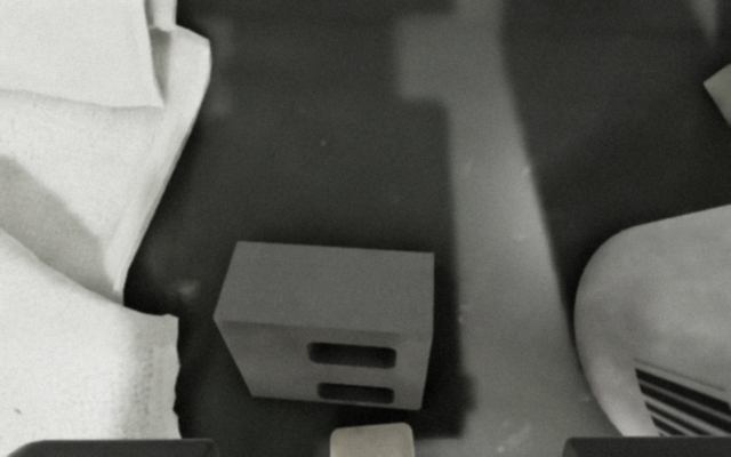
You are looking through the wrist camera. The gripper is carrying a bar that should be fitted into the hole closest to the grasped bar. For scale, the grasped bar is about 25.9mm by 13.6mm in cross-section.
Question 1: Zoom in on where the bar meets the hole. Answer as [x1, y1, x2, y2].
[270, 227, 500, 457]
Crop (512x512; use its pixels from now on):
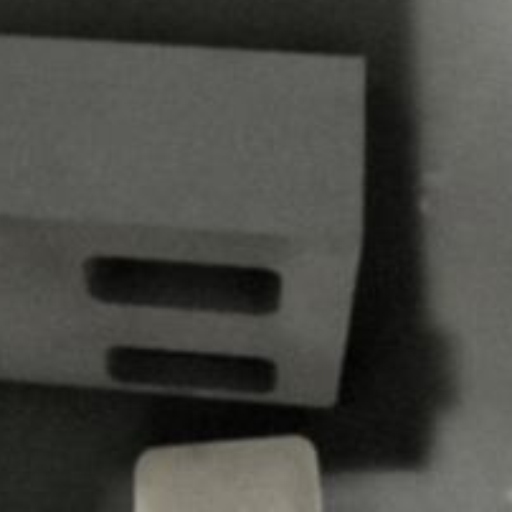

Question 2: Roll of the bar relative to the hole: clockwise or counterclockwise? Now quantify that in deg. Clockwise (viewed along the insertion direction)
5.5 deg counterclockwise

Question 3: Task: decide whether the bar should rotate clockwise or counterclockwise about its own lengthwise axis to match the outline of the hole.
Clockwise

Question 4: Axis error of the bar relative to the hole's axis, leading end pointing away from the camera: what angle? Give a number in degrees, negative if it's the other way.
8.5

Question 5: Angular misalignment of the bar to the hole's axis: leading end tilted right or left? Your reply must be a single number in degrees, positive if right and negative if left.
-7.6

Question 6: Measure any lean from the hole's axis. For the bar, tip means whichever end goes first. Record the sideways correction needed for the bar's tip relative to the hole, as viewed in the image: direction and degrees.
Right, 7.6°

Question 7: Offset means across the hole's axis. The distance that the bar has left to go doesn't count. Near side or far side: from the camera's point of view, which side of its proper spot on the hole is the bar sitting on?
Near side

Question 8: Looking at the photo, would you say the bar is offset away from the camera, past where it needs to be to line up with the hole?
No

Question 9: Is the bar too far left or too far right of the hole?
right

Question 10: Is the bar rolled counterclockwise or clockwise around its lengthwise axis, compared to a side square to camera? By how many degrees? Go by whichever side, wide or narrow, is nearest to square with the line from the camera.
4.6 deg counterclockwise
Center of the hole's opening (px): (190, 370)
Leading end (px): (227, 455)
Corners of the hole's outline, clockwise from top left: (100, 344), (278, 359), (276, 395), (109, 381)
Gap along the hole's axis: 13 mm
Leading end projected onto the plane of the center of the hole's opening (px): (234, 366)
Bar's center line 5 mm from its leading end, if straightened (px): (224, 491)
